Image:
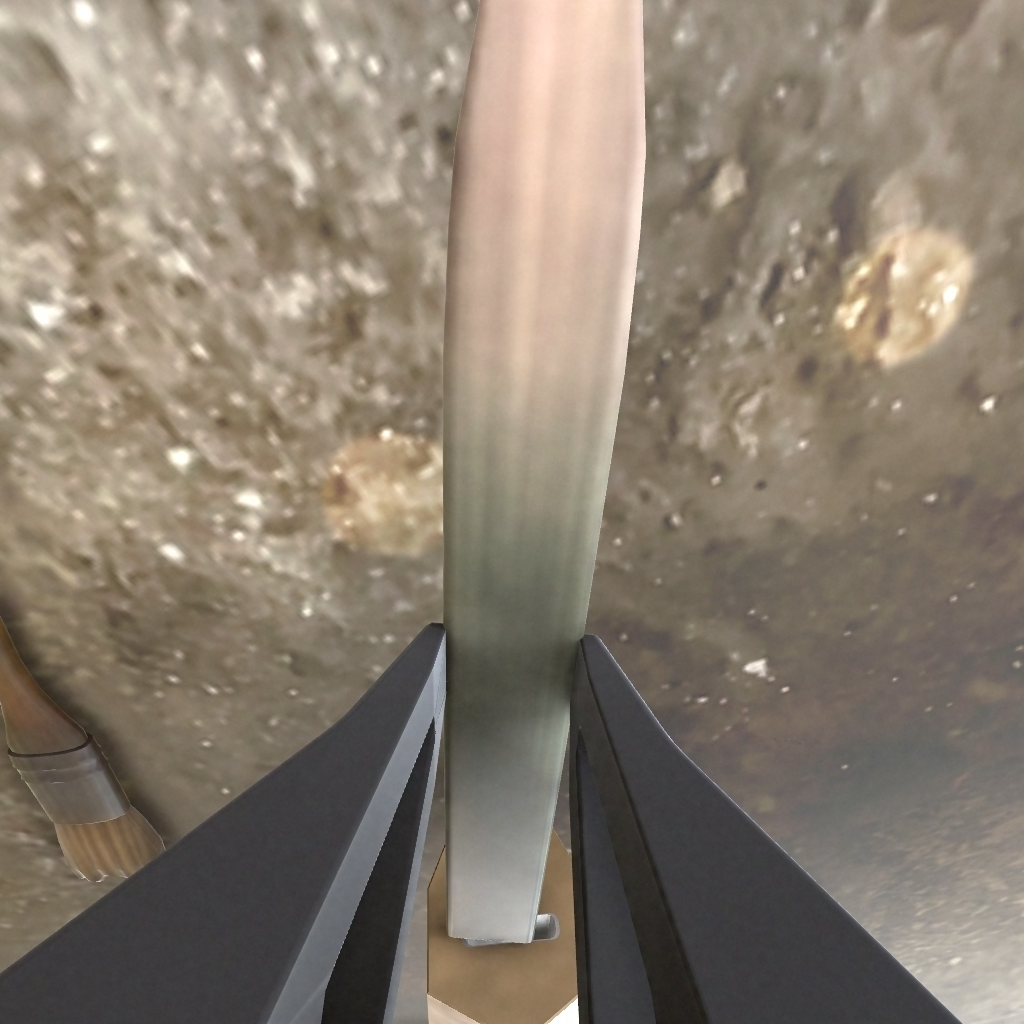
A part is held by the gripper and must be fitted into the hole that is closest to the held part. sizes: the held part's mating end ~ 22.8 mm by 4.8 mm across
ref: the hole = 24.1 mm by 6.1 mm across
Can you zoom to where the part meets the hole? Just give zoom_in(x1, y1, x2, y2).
zoom_in(390, 700, 700, 1010)
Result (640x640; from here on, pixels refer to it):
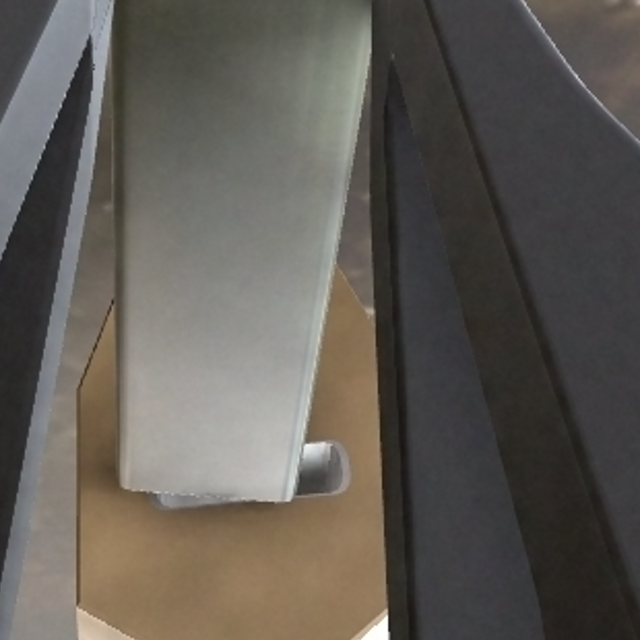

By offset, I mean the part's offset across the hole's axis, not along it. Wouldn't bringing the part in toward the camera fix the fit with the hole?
No

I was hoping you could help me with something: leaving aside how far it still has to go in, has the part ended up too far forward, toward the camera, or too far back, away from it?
forward

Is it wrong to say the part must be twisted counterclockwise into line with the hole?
No

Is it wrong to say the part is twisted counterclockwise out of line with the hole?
Yes

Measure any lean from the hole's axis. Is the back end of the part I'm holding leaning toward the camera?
Yes.

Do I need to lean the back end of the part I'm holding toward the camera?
No.

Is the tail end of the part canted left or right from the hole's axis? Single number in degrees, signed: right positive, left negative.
0.6

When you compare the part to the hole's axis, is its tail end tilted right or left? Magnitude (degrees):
Right, 0.6°
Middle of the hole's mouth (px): (249, 474)
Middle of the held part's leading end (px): (206, 481)
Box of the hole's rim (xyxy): [154, 441, 345, 508]
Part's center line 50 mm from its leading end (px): (221, 280)
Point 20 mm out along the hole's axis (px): (256, 392)
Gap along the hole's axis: 1.3 mm
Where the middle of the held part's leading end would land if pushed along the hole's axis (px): (206, 486)
